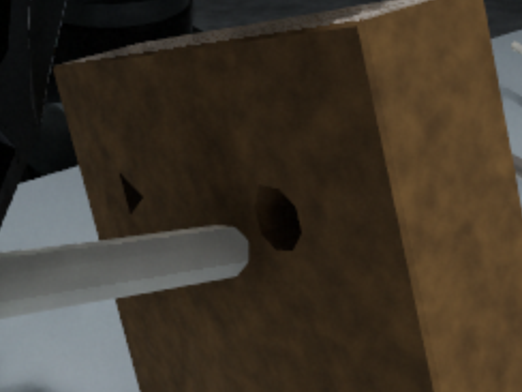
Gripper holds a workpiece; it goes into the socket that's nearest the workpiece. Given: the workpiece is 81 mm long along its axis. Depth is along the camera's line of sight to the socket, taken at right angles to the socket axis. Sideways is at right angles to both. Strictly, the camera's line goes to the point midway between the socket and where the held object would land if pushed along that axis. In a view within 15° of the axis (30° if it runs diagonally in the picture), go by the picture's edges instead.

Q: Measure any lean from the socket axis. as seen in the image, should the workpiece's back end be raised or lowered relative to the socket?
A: it should be lowered.
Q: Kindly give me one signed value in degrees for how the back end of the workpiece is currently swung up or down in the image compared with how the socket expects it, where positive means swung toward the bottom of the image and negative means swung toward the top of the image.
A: -10°
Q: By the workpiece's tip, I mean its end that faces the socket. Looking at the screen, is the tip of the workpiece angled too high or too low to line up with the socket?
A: Too low
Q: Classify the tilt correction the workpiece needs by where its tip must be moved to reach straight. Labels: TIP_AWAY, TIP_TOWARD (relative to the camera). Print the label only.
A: TIP_TOWARD
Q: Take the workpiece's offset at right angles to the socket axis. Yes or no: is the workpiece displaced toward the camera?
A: No
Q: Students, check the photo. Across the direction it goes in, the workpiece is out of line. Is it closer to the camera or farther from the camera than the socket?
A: Farther
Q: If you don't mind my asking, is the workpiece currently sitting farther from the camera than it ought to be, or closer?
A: farther
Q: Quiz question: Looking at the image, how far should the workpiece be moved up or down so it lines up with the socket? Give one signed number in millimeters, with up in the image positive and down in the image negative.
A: +1.1 mm
